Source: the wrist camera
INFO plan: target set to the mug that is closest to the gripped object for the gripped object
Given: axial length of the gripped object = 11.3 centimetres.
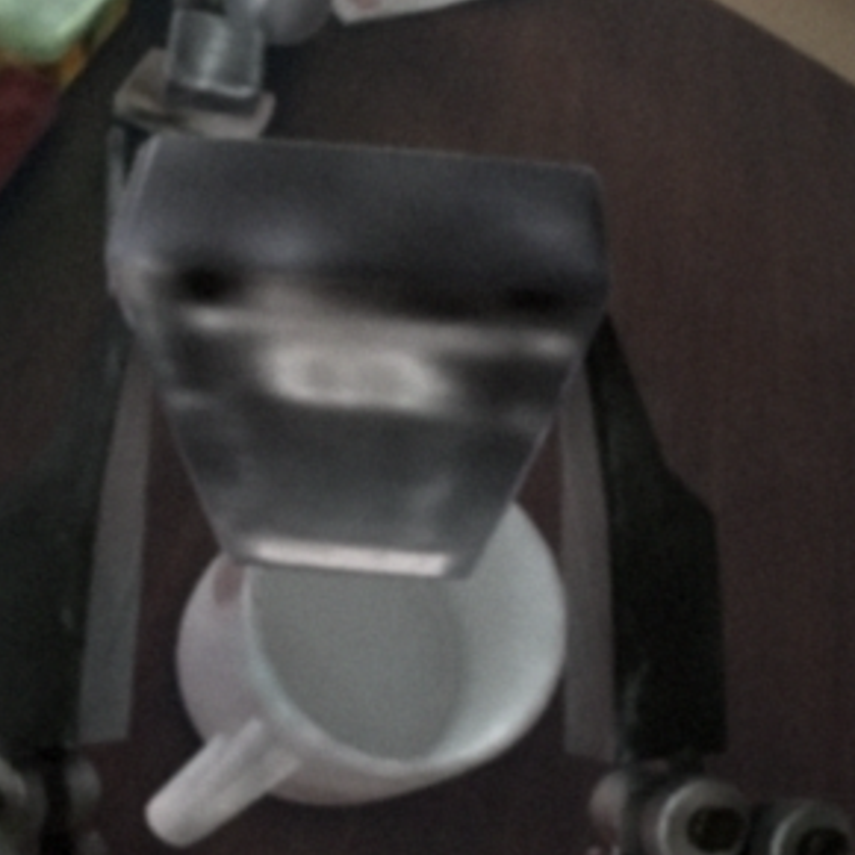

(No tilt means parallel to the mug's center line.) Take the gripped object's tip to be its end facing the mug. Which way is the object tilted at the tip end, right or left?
Right
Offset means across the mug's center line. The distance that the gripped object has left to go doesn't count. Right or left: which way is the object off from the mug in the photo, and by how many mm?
Left, 20 mm
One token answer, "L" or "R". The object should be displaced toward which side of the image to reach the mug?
R
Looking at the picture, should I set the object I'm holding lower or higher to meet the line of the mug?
lower
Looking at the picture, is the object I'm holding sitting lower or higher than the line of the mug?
higher
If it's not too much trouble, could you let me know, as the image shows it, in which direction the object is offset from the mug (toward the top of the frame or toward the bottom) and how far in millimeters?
Toward the top of the frame, 11 mm
